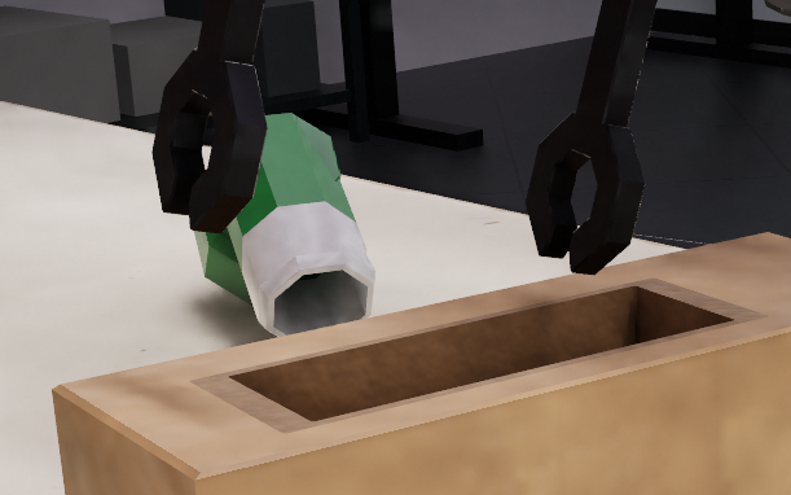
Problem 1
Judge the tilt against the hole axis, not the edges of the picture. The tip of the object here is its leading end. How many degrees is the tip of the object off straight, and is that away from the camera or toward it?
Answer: 4°, toward the camera

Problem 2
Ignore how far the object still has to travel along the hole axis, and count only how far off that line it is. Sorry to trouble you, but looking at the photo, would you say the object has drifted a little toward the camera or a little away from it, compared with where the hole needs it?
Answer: away

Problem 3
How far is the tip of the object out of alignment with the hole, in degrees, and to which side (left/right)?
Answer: 16 degrees, left

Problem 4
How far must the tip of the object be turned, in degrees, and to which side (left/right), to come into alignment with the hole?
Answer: 16 degrees, right

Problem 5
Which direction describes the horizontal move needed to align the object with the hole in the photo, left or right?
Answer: Right

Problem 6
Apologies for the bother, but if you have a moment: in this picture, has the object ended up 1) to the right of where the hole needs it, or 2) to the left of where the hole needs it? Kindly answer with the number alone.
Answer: 2
